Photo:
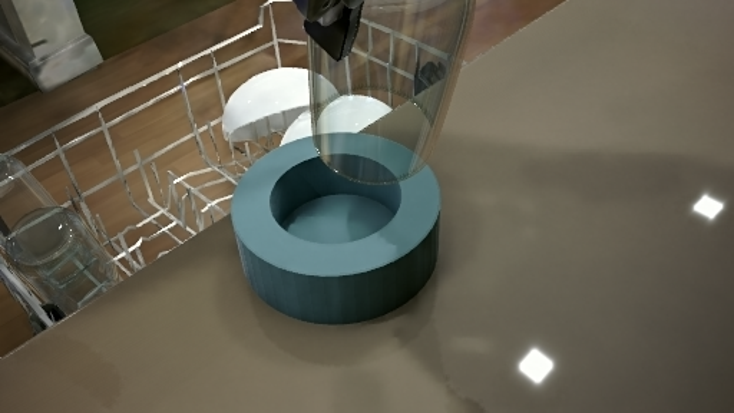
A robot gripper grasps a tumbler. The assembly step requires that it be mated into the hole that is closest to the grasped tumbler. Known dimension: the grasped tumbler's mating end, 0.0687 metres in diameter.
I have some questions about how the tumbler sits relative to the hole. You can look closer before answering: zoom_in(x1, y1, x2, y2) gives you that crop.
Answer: zoom_in(220, 0, 620, 400)
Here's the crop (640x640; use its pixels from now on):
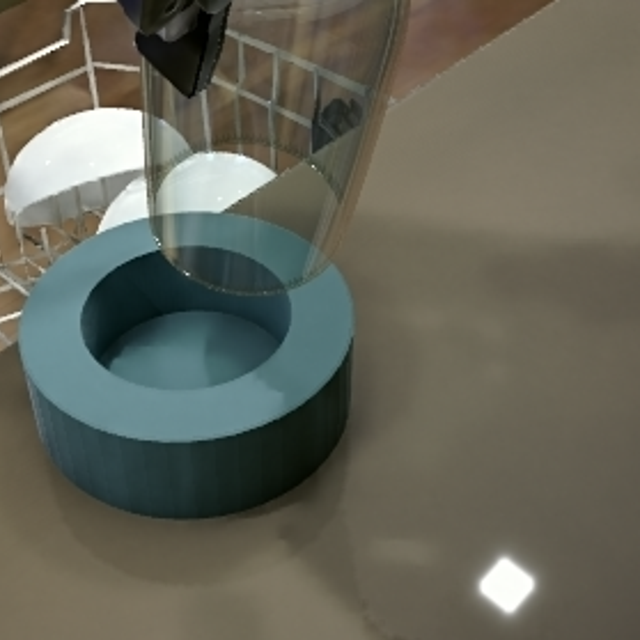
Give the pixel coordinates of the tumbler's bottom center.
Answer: (247, 215)
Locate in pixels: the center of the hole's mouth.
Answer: (186, 313)
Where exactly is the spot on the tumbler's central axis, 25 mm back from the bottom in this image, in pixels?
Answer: (254, 165)
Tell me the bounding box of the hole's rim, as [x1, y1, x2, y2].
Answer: [80, 246, 291, 390]
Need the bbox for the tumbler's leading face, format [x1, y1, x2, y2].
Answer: [148, 141, 346, 297]
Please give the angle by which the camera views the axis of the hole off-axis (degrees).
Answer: 47
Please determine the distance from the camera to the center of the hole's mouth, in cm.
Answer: 39.3 cm
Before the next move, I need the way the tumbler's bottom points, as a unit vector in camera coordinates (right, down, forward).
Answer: [-0.07, 0.54, 0.84]
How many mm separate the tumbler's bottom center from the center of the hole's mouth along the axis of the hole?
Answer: 31.6 mm
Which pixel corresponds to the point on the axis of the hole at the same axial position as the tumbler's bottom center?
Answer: (179, 241)
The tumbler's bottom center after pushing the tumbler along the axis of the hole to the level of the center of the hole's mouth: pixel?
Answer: (250, 287)
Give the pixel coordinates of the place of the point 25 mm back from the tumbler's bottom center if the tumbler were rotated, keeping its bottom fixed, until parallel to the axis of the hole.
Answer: (245, 152)
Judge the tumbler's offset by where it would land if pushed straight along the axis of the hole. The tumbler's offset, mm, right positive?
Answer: 22.9 mm
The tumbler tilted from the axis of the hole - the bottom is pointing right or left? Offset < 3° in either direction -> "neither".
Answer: left
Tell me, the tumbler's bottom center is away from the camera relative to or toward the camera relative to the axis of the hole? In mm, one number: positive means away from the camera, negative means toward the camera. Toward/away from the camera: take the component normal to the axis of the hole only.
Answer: 11.2
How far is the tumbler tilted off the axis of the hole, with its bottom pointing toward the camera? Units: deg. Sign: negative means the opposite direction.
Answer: -14
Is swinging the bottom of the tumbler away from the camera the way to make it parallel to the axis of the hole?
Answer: no
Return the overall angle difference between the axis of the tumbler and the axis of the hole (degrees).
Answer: 15
